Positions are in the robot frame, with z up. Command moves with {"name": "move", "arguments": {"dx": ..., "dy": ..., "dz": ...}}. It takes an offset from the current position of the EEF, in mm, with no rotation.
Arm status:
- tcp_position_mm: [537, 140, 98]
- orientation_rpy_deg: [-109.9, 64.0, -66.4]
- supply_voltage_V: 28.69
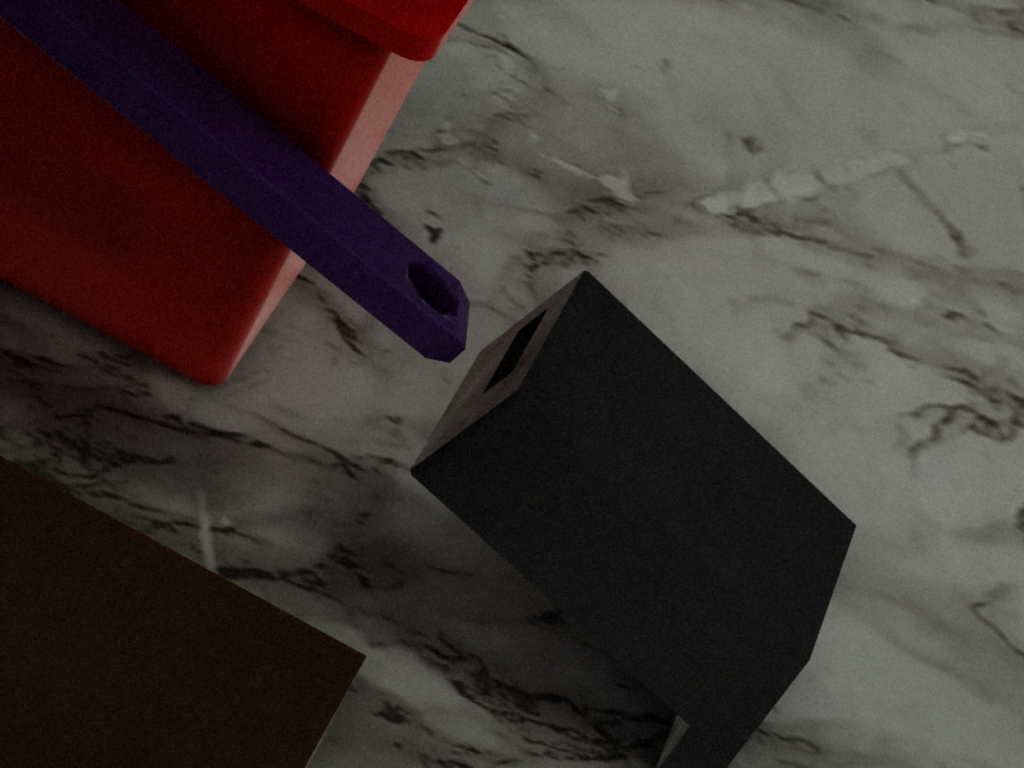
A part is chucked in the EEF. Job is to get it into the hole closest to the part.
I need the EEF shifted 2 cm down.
{"name": "move", "arguments": {"dx": 0, "dy": 0, "dz": -20}}
